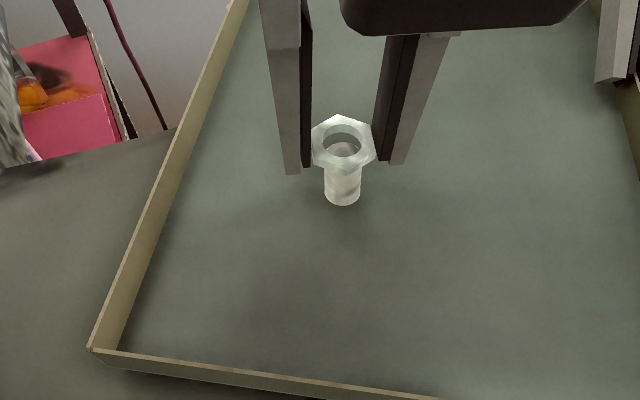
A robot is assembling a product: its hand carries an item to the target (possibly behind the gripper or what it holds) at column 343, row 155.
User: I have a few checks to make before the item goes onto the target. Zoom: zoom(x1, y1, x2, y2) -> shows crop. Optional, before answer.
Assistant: zoom(280, 100, 380, 200)
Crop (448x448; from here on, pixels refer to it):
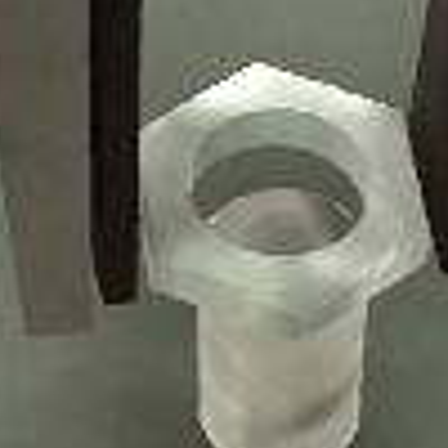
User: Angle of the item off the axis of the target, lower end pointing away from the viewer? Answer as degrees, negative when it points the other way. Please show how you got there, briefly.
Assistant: Lower end at (276, 216)
10 mm back along its center line: (286, 113)
If it were straight, that would be at (278, 103)
The difference has a component of 9.5 px toward the viewer
At about 12.35 px/mm, that's 9.5 / 12.35 = 0.8 mm
Its top leans asin(0.8 / 10) = 5° that way, so its lower end points away from the viewer
So: 5
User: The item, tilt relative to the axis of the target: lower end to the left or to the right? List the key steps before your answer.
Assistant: Lower end at (276, 216)
10 mm back along its center line: (286, 113)
If it were straight, that would be at (278, 103)
The difference has a component of 8.0 px to the right
At about 17.0 px/mm, that's 8.0 / 17.0 = 0.5 mm
Its top leans asin(0.5 / 10) = 3° that way, so its lower end points to the left
So: Left
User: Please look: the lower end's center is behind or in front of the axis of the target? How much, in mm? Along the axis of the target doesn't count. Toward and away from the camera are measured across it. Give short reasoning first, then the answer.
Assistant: Lower end at (276, 216), target at (284, 246)
Gap along the axis ≈ 1.9 mm
Pushed straight on, it lands at (275, 236)
Its miss has a component of 10.8 px away from the viewer
Scale that way ≈ 12.04 px/mm
Offset = 10.8 / 12.04 = 0.9 mm
So: 0.9 mm behind
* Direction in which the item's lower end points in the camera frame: [-0.02, 0.51, 0.86]
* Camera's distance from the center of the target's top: 13.8 cm
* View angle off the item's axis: 37°
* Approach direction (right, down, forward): [0.02, 0.58, 0.82]
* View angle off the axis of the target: 40°
